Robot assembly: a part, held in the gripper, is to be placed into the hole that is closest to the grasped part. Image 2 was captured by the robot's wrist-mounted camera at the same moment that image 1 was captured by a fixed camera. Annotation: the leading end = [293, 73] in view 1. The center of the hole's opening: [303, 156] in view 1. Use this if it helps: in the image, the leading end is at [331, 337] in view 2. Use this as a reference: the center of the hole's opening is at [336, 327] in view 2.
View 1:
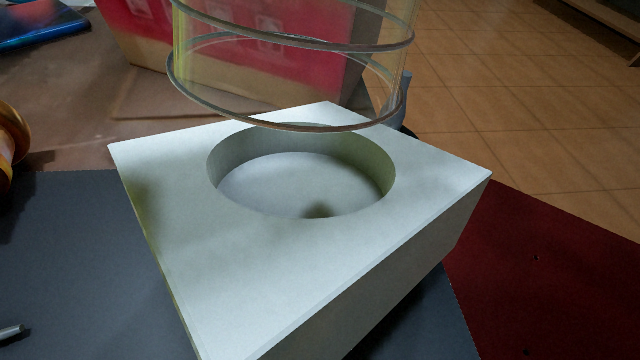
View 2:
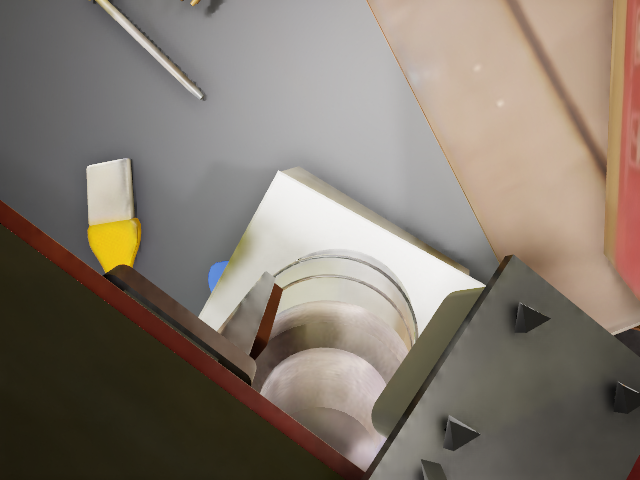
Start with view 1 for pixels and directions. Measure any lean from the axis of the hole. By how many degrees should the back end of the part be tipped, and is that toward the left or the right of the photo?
5°, toward the left.
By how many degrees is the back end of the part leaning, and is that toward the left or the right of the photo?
5°, toward the right.
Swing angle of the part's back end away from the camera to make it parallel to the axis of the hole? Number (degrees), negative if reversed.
9
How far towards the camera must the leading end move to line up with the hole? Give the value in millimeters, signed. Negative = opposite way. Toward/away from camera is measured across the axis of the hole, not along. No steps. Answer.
-3
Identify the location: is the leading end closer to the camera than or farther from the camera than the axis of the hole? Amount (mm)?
3 mm closer
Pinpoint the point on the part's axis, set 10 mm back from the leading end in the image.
[297, 26]
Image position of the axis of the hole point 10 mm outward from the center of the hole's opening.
[305, 124]
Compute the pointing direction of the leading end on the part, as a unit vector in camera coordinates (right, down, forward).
[-0.16, 0.73, 0.67]
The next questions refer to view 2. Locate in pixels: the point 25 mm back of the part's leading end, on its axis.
[328, 371]
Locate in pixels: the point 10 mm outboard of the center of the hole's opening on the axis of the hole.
[339, 333]
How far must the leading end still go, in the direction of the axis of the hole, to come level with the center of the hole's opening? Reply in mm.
24 mm
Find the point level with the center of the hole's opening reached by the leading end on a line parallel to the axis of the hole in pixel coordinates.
[325, 321]
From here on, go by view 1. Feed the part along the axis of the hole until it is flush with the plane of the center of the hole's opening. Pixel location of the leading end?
[291, 160]
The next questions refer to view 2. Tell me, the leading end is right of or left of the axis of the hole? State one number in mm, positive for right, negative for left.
-4
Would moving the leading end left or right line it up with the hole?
right
